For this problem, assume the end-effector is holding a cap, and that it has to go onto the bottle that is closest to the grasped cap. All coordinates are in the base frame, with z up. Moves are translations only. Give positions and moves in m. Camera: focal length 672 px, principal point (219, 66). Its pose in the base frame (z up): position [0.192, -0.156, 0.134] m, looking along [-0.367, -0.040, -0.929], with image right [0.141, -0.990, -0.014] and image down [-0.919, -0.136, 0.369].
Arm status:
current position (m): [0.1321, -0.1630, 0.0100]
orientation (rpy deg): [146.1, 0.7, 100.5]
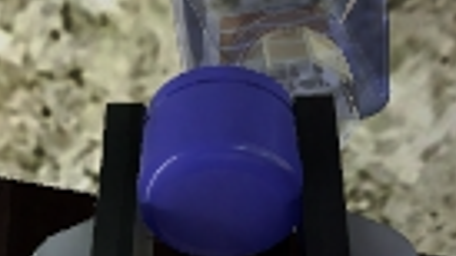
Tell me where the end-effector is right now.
[0.1321, -0.1630, 0.0100]
